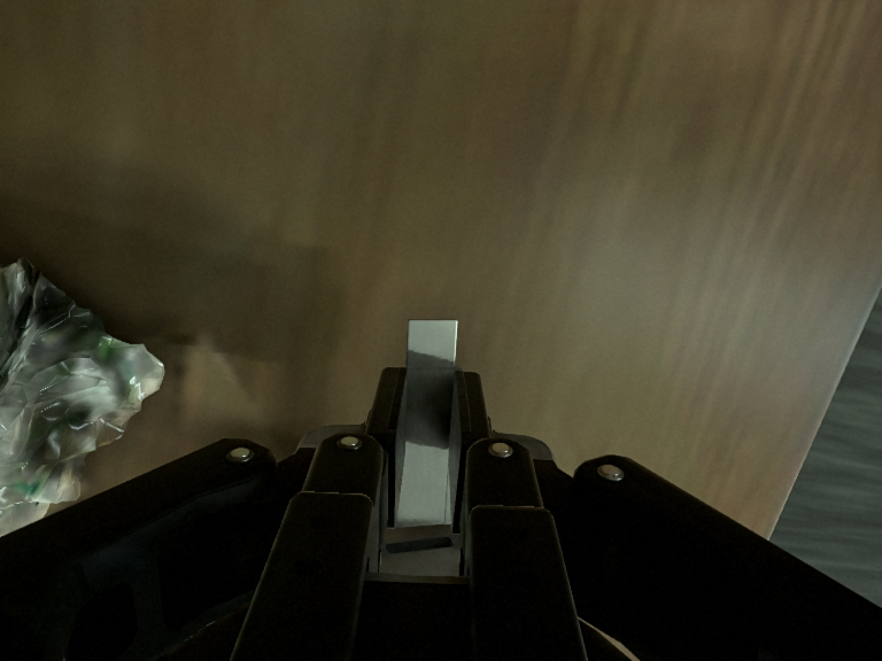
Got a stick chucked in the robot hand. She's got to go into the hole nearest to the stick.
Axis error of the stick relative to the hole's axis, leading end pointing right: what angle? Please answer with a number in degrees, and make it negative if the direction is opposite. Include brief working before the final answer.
Leading end at [422, 524]
50 mm back along its center line: [432, 341]
If it were straight, that would be at [430, 345]
The difference has a component of 1.4 px right
At about 4.18 px/mm, that's 1.4 / 4.18 = 0.3 mm
Its back end leans asin(0.3 / 50) = 0° that way
Answer: 0

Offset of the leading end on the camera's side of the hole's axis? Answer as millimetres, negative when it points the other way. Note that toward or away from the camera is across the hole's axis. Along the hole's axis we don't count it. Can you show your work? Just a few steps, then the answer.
Leading end at [422, 524], hole at [419, 545]
Gap along the axis ≈ 3.2 mm
Pushed straight in, it lands at [421, 534]
Its miss has a component of 10.9 px farther from the camera
Scale that way ≈ 2.42 px/mm
Offset = 10.9 / 2.42 = 4.5 mm
Answer: -4.5

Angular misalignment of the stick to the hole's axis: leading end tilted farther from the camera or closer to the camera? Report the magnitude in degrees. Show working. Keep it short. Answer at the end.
If it were straight, the stick would be seen about 55° from end-on
It's seen about 58° from end-on
Its back end leans 58 - 55 = 3° farther from the camera, so its leading end points closer to the camera
Answer: closer, 3 degrees

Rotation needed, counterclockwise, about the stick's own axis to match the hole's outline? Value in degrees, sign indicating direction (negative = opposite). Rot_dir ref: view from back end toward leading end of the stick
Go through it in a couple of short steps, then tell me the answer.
Across its leading end, its midline runs from [393, 526] to [450, 522]
Matched to the hole, that would run from [393, 526] to [450, 521]
So it's rolled about 2° clockwise
Answer: +2

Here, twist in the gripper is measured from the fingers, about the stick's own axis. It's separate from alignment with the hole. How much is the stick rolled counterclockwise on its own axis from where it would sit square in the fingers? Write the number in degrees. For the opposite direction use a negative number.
+13

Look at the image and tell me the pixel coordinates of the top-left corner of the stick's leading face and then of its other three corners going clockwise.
[392, 524], [449, 519], [451, 524], [393, 528]

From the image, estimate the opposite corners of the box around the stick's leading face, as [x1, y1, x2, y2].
[392, 519, 451, 528]

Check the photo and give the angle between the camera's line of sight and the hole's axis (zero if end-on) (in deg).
53 degrees

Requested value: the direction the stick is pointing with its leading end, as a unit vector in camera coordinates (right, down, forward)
[-0.06, 0.96, 0.27]

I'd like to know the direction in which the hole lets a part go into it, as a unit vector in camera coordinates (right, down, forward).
[-0.05, 0.95, 0.32]

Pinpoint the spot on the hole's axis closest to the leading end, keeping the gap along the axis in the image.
[420, 534]
